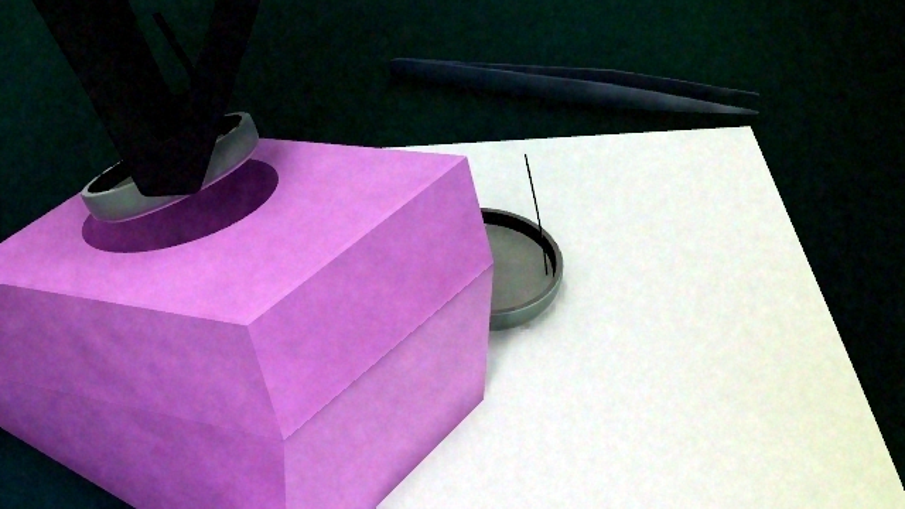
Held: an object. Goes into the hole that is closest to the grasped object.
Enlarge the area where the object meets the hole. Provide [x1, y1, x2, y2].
[10, 0, 370, 360]
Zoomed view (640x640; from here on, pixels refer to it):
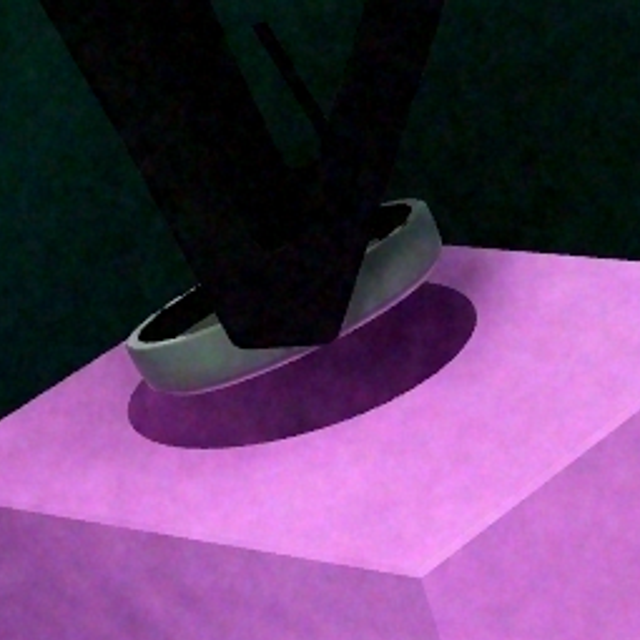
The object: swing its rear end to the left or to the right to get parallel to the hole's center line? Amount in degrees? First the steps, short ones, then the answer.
Leading end at (302,326)
10 mm back along its center line: (271,266)
If it were straight, that would be at (282,265)
The difference has a component of 10.0 px to the left
At about 6.94 px/mm, that's 10.0 / 6.94 = 1.4 mm
Its rear end leans asin(1.4 / 10) = 8° that way, so its leading end points to the right
Final answer: 8° right
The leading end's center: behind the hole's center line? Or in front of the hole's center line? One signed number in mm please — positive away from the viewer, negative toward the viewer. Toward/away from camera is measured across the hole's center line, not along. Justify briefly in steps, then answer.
Leading end at (302,326), hole at (302,361)
Gap along the axis ≈ 7.7 mm
Pushed straight in, it lands at (317,373)
Its miss has a component of 16.3 px toward the viewer
Scale that way ≈ 2.52 px/mm
Offset = 16.3 / 2.52 = 6.5 mm
Final answer: -6.5
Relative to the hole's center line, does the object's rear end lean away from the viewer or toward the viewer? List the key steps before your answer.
Leading end at (302,326)
10 mm back along its center line: (271,266)
If it were straight, that would be at (282,265)
The difference has a component of 4.5 px away from the viewer
At about 2.38 px/mm, that's 4.5 / 2.38 = 1.9 mm
Its rear end leans asin(1.9 / 10) = 11° that way, so its leading end points toward the viewer
Final answer: Away
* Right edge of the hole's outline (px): (474,306)
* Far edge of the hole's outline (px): (282,300)
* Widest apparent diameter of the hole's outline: 364 px
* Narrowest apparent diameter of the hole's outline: 134 px
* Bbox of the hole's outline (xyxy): [127, 280, 475, 448]
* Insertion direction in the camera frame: [0.23, 0.87, 0.43]
